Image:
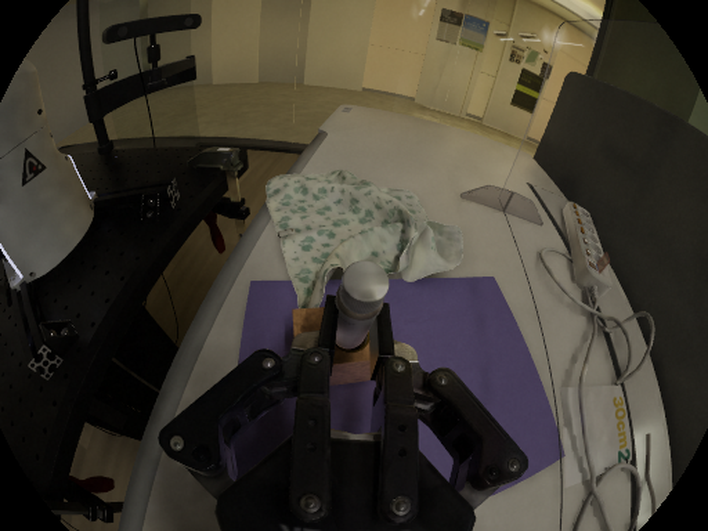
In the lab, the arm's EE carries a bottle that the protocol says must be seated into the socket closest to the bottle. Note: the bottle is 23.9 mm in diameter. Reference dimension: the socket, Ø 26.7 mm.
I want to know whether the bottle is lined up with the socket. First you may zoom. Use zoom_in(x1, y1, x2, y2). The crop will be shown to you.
zoom_in(260, 170, 450, 360)
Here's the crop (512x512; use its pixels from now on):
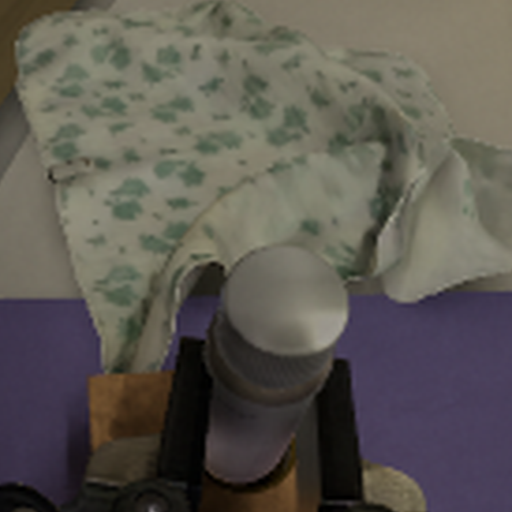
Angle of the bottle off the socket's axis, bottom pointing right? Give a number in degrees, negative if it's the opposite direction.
-2
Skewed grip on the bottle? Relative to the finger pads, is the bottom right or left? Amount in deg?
0 degrees
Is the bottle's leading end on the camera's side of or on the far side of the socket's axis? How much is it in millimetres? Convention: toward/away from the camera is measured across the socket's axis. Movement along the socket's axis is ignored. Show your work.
Bottom at x=237, y=440, socket at x=244, y=446
Gap along the axis ≈ 18.5 mm
Pushed straight in, it lands at x=230, y=471
Its miss has a component of 27.4 px towards the camera
Scale that way ≈ 3.13 px/mm
Offset = 27.4 / 3.13 = 8.8 mm
Final answer: 8.8 mm to the camera's side
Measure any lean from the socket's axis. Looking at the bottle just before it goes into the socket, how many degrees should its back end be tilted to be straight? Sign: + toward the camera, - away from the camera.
-10°
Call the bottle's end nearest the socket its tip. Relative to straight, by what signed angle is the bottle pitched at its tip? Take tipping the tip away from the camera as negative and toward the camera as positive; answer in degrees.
-10°
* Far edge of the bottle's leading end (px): x=247, y=400
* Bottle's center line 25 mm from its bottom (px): x=248, y=408
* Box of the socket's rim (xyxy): [198, 406, 291, 488]
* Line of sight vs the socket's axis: 28 degrees
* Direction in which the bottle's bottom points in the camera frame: [-0.12, 0.52, 0.84]
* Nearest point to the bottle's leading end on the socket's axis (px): x=252, y=414
